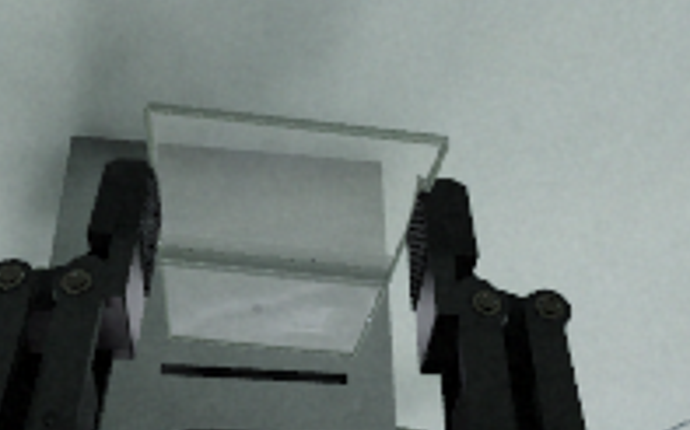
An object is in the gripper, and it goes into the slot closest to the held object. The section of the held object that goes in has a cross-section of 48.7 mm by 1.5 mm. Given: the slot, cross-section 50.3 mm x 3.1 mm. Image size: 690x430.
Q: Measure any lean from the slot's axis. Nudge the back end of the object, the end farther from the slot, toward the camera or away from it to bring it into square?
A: Away from it
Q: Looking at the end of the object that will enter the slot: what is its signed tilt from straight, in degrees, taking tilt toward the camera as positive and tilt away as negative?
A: -5°
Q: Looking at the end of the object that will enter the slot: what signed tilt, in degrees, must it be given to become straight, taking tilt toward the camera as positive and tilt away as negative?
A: 5°
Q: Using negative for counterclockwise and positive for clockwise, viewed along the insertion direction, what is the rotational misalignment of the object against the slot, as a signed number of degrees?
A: +4°
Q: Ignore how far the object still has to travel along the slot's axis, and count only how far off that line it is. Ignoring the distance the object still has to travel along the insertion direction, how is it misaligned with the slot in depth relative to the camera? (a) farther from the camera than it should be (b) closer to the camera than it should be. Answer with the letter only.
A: a
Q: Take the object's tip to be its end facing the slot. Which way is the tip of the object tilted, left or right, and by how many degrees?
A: Right, 2 degrees
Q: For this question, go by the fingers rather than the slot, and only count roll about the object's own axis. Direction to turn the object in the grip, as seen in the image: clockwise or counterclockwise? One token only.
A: counterclockwise
